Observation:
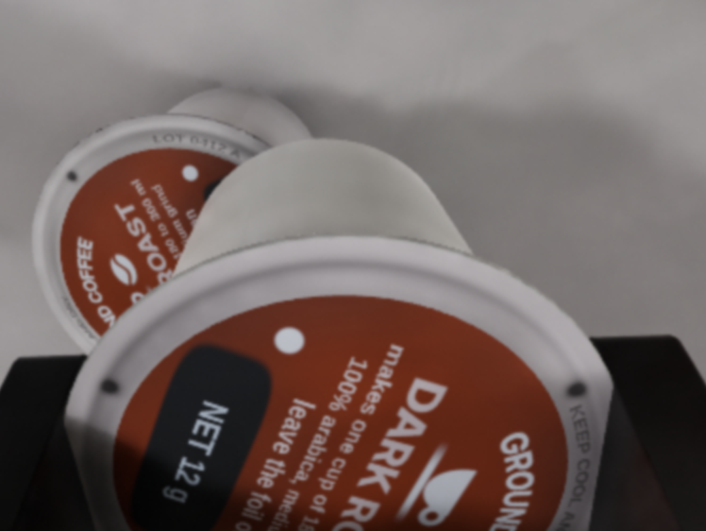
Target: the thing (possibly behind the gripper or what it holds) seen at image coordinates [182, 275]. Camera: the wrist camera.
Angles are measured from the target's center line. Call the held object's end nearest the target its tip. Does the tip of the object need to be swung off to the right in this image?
Yes.

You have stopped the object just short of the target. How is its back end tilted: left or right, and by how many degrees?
Right, 6.5°

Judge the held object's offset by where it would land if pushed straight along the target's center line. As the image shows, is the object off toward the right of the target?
Yes

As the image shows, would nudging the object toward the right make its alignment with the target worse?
Yes

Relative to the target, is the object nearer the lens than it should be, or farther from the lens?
Nearer

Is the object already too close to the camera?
Yes
